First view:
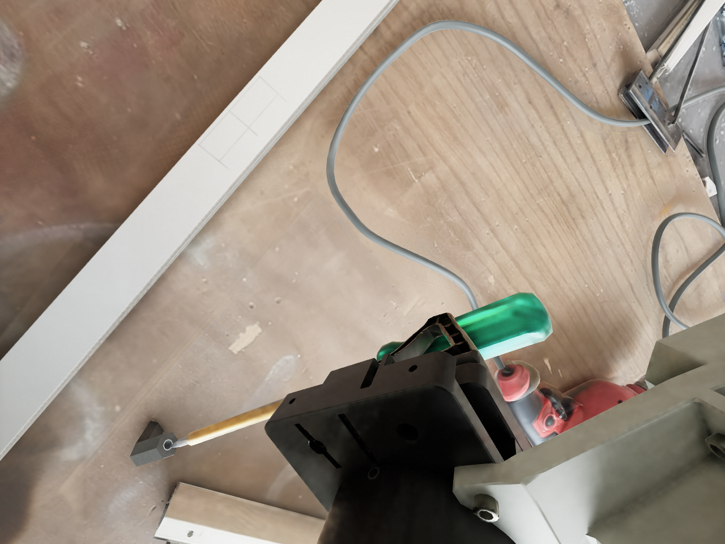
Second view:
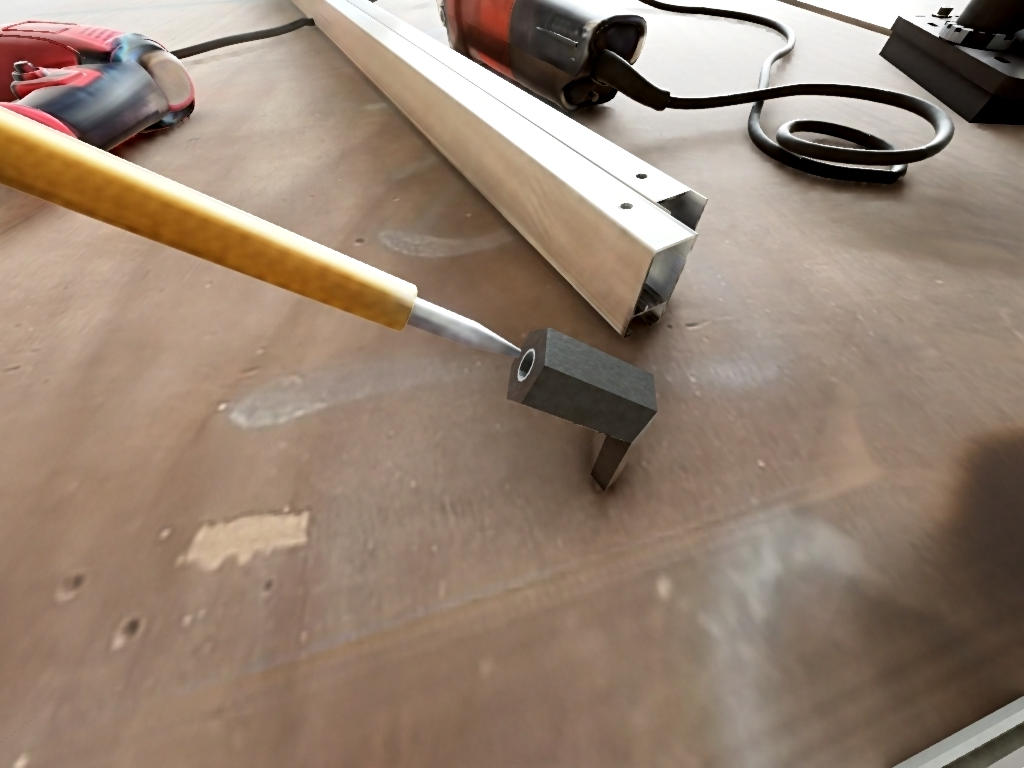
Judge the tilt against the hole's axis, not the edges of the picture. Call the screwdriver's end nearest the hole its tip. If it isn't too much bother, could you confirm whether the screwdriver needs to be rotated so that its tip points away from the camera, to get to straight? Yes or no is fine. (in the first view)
No
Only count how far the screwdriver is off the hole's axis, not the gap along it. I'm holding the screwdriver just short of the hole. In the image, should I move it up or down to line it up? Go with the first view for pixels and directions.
up
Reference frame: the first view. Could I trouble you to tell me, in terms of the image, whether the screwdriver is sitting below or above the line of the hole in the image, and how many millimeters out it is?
Below, 1.9 mm
